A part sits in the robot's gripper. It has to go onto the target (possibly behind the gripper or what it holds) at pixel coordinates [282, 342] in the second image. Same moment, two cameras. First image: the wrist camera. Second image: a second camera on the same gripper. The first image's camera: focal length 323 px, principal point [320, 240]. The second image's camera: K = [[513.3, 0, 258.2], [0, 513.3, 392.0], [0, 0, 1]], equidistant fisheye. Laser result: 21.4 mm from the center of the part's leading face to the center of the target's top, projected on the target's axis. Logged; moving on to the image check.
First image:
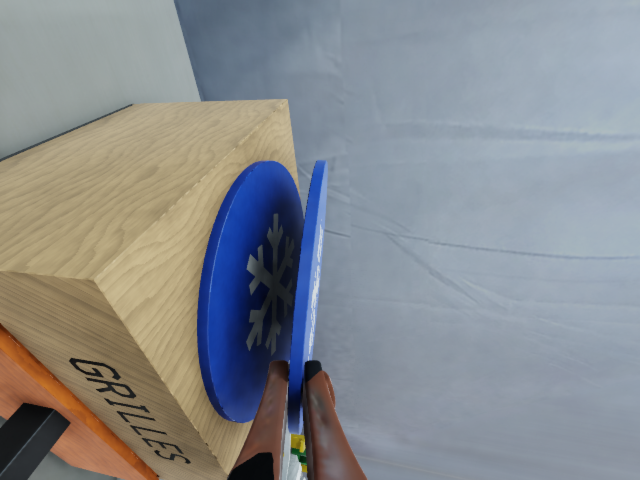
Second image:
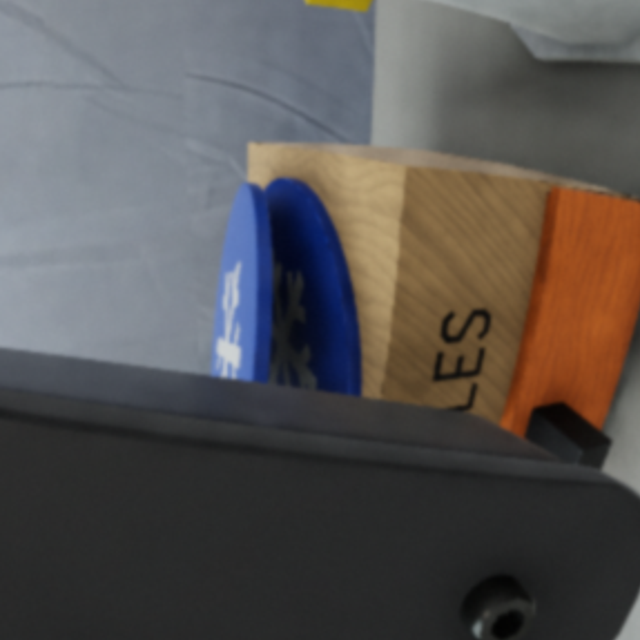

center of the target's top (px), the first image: [274, 285]
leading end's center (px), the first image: [307, 288]
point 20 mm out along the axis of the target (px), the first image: [306, 288]
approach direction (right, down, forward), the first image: [-0.98, -0.06, 0.21]
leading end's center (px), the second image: [237, 351]
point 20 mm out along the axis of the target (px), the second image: [240, 347]
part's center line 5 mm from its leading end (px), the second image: [226, 350]
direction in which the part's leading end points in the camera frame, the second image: [0.98, 0.05, 0.18]
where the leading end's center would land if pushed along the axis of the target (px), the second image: [283, 346]
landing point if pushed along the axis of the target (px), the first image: [273, 285]
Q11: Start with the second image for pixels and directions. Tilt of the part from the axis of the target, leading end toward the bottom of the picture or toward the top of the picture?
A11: down
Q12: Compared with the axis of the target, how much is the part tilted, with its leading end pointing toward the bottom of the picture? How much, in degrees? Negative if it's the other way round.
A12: 10
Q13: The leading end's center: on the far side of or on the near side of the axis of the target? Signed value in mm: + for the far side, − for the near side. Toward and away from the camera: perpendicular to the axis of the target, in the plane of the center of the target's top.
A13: -0.4
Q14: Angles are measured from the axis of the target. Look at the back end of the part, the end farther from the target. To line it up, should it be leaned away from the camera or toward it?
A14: Toward it
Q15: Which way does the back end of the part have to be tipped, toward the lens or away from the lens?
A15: Toward the lens
